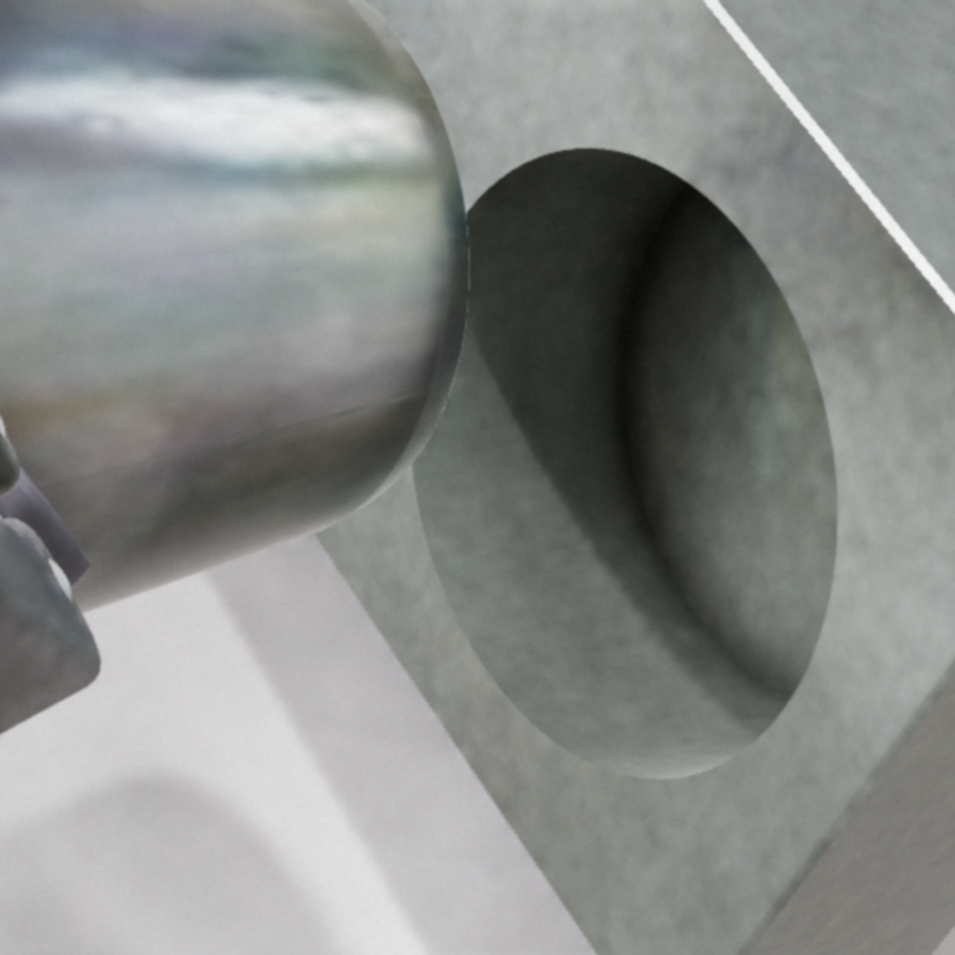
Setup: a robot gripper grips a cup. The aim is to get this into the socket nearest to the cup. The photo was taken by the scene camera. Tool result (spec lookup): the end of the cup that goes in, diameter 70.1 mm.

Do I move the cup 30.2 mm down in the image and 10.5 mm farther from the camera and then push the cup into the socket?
No. Swing the cup's back end 3° farther from the camera, pivoting on its leading end. Then make that move, and guide it straight in.
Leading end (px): [282, 242]
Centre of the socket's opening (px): [609, 466]
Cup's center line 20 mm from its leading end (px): [130, 257]
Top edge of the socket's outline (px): [557, 150]
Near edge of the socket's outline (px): [831, 438]
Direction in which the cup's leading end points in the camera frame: [0.70, -0.12, 0.70]
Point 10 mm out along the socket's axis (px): [545, 478]
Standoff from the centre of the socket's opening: 49.0 mm
